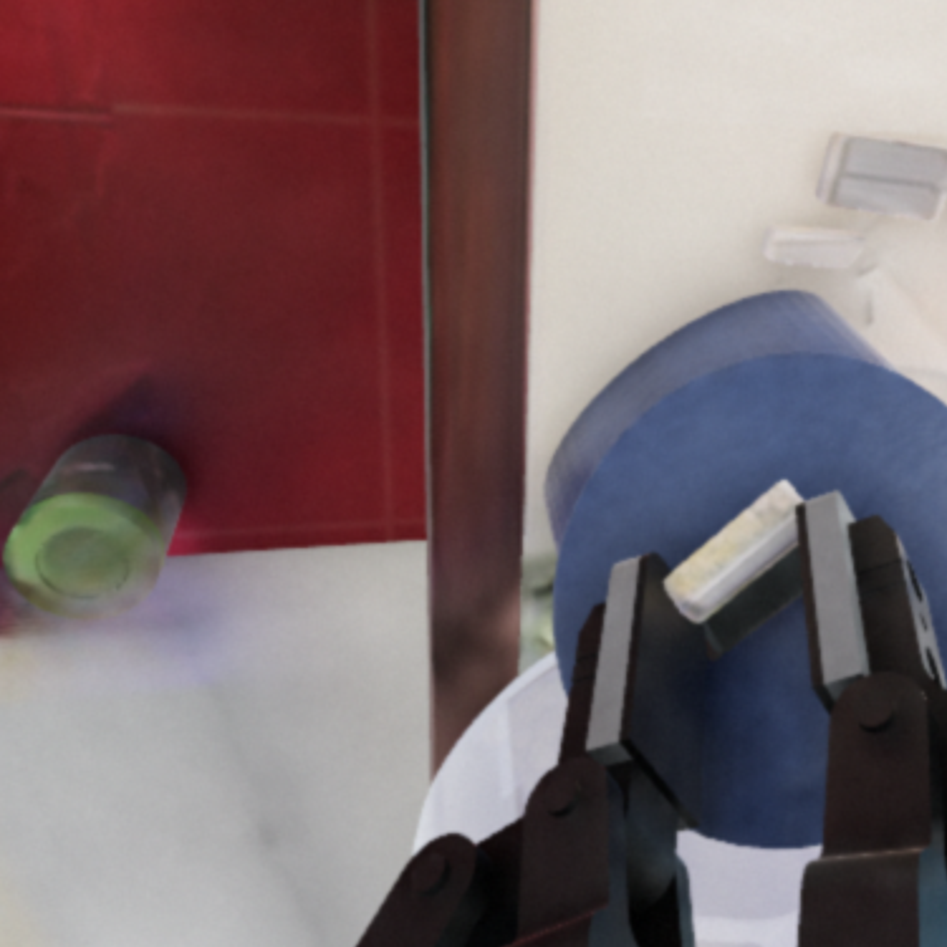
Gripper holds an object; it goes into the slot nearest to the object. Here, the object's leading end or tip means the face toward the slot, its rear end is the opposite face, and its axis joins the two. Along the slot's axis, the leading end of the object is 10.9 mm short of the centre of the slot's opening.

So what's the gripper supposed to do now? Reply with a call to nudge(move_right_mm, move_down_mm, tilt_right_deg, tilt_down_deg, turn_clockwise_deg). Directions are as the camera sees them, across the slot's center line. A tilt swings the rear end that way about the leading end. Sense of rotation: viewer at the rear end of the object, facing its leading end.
nudge(0.0, 0.1, 0, 0, 3)
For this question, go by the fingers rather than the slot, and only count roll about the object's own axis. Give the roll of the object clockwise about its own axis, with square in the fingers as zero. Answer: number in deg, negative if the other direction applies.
-24
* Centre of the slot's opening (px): (770, 577)
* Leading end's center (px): (751, 563)
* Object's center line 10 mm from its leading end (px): (731, 548)
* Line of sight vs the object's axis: 23°
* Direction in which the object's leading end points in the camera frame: [0.34, 0.38, 0.86]
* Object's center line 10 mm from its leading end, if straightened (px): (732, 549)
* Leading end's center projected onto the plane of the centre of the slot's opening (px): (770, 576)
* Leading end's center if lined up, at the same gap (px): (751, 563)
